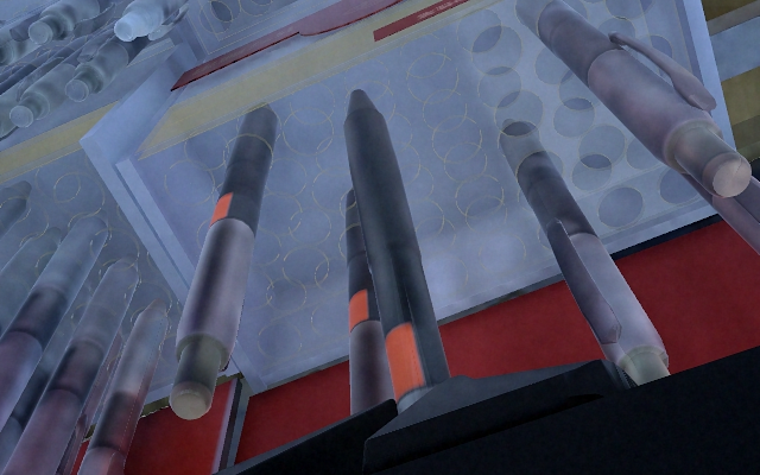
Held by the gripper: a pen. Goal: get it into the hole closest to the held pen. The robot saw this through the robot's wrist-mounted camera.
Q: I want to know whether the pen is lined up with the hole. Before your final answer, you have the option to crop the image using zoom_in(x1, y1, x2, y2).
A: zoom_in(280, 20, 470, 210)
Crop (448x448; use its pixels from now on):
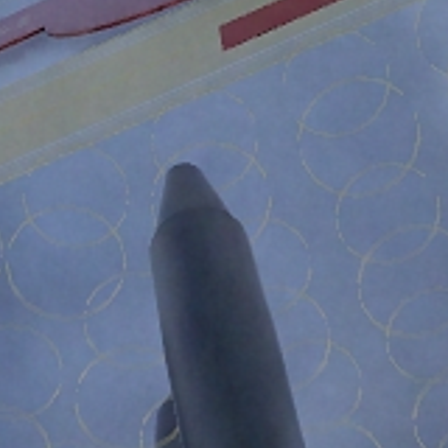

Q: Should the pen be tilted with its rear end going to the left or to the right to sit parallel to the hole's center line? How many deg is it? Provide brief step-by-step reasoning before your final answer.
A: Leading end at (182, 172)
30 mm back along its center line: (222, 356)
If it were straight, that would be at (184, 250)
The difference has a component of 38.2 px to the right
At about 10.91 px/mm, that's 38.2 / 10.91 = 3.5 mm
Its rear end leans asin(3.5 / 30) = 7° that way, so its leading end points to the left
Answer: Left, 7 deg

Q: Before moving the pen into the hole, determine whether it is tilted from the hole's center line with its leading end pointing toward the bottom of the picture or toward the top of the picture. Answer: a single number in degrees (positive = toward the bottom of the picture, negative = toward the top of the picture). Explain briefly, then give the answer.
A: Leading end at (182, 172)
30 mm back along its center line: (222, 356)
If it were straight, that would be at (184, 250)
The difference has a component of 114.1 px toward the bottom of the picture
At about 10.48 px/mm, that's 114.1 / 10.48 = 10.9 mm
Its rear end leans asin(10.9 / 30) = 21° that way, so its leading end points toward the top of the picture
Answer: -21

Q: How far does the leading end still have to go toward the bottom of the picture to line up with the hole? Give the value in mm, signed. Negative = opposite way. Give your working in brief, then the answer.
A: Leading end at (182, 172), hole at (211, 203)
Gap along the axis ≈ 3.7 mm
Pushed straight in, it lands at (181, 164)
Its miss has a component of 38.8 px toward the top of the picture
Scale that way ≈ 9.21 px/mm
Offset = 38.8 / 9.21 = 4.2 mm
Answer: +4.2

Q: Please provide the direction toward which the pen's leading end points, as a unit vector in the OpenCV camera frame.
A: [-0.15, -0.70, 0.70]

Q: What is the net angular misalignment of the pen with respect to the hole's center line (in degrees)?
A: 22 deg
